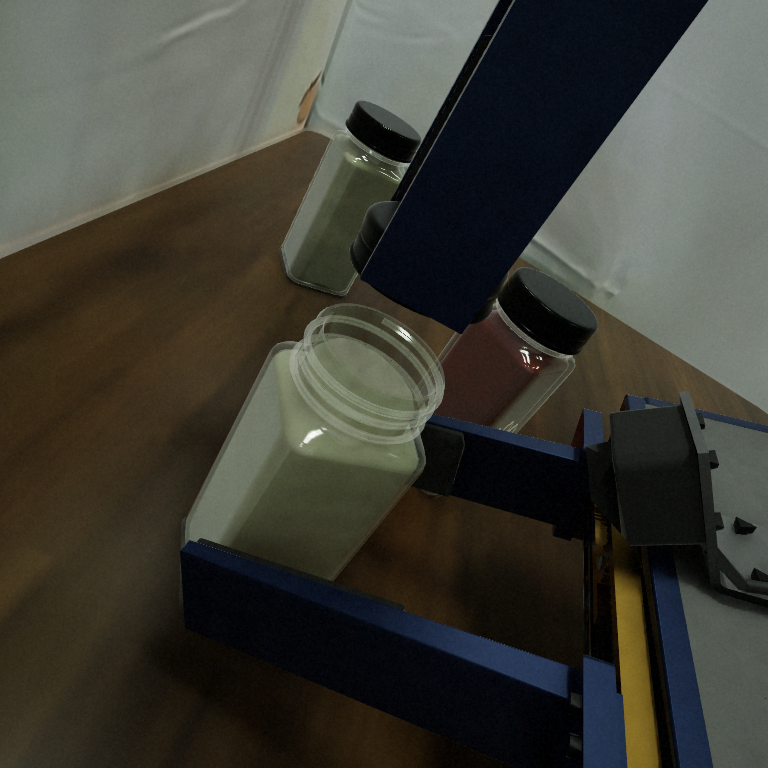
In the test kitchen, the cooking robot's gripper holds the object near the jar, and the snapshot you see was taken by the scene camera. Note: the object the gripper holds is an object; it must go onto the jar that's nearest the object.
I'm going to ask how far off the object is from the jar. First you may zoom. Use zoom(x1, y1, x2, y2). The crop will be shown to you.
zoom(260, 180, 510, 430)
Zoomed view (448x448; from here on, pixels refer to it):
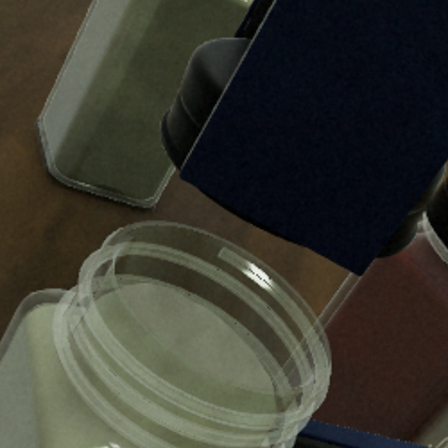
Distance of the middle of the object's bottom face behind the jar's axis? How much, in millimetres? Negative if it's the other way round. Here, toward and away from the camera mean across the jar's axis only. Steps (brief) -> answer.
Lower end at (288, 178), jar at (222, 302)
Gap along the axis ≈ 10.5 mm
Pushed straight on, it lands at (254, 232)
Its miss has a component of 76.3 px away from the viewer
Scale that way ≈ 3.18 px/mm
Offset = 76.3 / 3.18 = 24.0 mm
Answer: 24.0
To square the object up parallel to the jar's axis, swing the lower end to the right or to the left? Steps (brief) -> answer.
Lower end at (288, 178)
10 mm back along its center line: (316, 119)
If it were straight, that would be at (323, 123)
The difference has a component of 8.1 px to the left
At about 6.93 px/mm, that's 8.1 / 6.93 = 1.2 mm
Its back end leans asin(1.2 / 10) = 7° that way, so its lower end points to the right
Answer: Left
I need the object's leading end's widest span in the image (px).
277 px
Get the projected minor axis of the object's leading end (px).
108 px
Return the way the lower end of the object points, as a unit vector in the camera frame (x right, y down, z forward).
[-0.37, 0.76, 0.54]
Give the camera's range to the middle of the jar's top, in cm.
14.4 cm
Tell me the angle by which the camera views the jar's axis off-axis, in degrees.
60°
